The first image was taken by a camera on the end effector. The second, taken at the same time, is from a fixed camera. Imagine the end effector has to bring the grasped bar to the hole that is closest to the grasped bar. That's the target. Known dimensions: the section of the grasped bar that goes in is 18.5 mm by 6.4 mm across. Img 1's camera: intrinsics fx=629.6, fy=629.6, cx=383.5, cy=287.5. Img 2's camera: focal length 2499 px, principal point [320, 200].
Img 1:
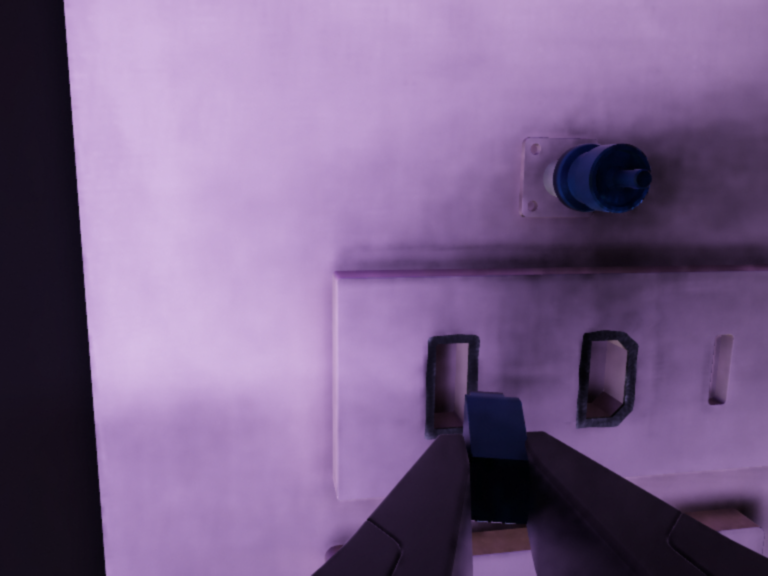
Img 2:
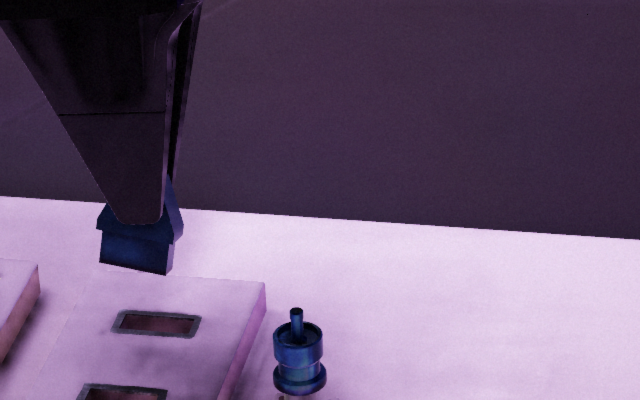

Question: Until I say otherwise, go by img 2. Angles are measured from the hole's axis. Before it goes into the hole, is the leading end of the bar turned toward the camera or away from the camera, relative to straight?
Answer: toward
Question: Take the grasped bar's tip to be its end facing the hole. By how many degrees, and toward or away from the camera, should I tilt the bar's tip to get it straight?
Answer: 11.3 degrees, away from the camera.
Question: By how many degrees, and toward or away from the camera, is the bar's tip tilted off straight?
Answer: 11.3 degrees, toward the camera.
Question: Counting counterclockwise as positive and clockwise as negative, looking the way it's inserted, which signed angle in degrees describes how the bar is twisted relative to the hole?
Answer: -2.5°
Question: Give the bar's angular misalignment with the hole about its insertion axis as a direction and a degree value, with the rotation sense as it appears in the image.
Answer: clockwise 2.5 deg
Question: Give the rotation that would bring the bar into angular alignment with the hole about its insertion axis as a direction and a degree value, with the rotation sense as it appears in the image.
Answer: anticlockwise 2.5 deg
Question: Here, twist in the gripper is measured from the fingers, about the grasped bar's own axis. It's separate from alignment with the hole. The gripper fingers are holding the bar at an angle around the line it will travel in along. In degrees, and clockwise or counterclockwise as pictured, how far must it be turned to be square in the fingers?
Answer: 5.8 degrees, counterclockwise
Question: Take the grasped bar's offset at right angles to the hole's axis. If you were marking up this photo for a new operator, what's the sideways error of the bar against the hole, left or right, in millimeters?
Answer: Left, 4 mm
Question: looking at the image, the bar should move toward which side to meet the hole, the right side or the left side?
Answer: the right side
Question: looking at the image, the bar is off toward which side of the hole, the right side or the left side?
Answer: the left side
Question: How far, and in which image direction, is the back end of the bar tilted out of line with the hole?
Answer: 10.9° to the right
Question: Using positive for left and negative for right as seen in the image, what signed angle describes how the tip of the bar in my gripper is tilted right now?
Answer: 10.9°
